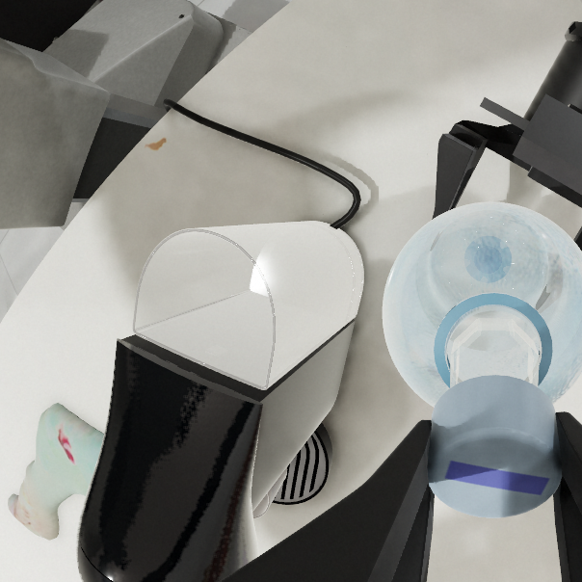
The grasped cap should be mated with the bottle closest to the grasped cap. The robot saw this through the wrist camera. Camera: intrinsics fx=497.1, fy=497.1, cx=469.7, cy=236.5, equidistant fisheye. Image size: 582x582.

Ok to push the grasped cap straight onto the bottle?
No. Tilt the grasped cap's tail end 17° to the near side, pivoting on its leading end. Move the grasped cap 0.0096 m to the near side. Then push it straight on.
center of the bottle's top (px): (494, 373)
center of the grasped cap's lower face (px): (493, 424)
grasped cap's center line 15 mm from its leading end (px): (494, 472)
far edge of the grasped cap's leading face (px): (496, 466)
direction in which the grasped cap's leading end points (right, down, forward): [0.03, -0.35, 0.94]
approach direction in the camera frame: [0.03, -0.05, 1.00]
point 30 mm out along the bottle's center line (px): (497, 424)
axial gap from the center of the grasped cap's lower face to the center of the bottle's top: 0.0090 m
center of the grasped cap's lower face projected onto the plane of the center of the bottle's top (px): (493, 409)
